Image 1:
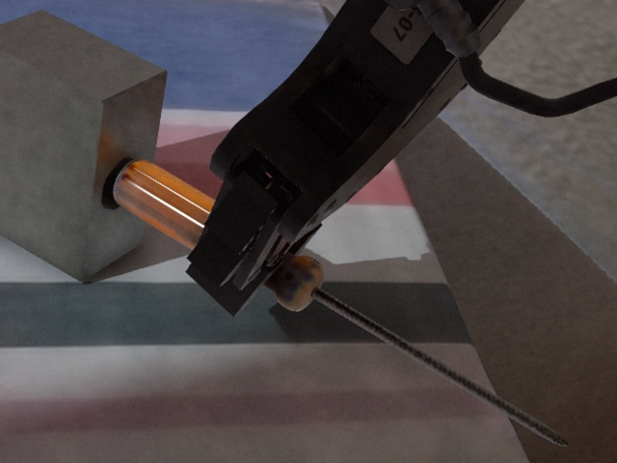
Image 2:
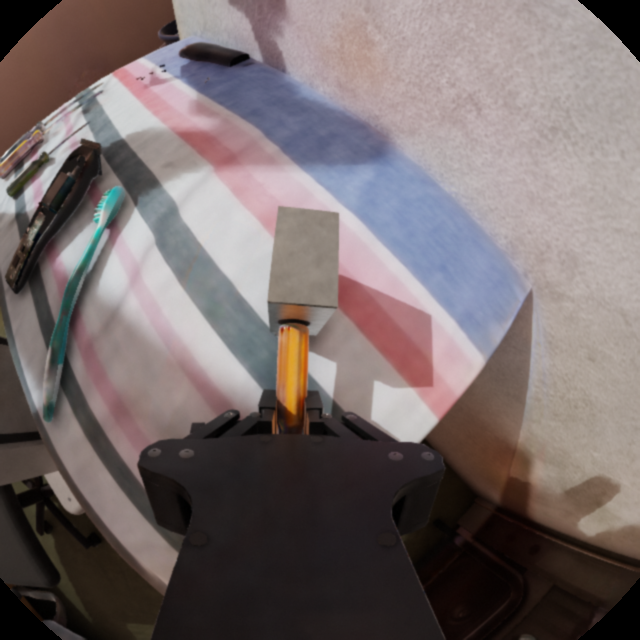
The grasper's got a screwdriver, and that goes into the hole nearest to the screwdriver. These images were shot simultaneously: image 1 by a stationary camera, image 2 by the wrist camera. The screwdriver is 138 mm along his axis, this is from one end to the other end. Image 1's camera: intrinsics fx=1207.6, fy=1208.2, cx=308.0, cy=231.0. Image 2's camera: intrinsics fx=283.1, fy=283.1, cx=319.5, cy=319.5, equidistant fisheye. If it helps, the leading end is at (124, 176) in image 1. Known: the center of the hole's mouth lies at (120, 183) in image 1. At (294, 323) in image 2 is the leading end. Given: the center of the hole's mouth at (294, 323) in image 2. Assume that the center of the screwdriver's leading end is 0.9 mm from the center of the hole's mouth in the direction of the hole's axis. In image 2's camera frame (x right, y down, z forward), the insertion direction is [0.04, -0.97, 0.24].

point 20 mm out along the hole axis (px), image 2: (291, 364)
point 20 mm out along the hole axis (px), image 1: (178, 214)
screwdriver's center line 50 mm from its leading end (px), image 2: (290, 428)
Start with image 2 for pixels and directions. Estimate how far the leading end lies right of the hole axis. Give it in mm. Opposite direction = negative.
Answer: +0.1
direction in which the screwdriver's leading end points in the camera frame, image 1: [-0.83, -0.49, 0.28]
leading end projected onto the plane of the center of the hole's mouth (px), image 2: (294, 321)
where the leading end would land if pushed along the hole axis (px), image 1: (121, 175)
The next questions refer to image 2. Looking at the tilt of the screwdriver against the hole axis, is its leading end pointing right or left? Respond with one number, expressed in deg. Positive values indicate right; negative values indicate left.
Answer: -0.9
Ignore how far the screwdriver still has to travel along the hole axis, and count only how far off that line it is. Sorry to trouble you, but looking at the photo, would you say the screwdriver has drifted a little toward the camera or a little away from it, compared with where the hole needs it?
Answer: toward
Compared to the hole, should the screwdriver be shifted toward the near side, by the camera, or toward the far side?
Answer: Toward the far side, 2.8 mm.
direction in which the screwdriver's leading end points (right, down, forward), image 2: [0.03, -0.99, 0.17]
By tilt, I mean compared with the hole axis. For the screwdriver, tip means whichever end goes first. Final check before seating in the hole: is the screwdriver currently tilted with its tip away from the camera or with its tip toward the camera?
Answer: It is tilted with its tip 4.4° toward the camera.
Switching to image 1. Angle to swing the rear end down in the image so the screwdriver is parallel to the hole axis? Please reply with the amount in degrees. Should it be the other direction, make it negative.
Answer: -2.7
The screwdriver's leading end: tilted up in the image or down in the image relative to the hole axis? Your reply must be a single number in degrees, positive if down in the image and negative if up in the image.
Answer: -2.7
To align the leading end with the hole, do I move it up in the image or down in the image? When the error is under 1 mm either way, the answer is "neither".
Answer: down
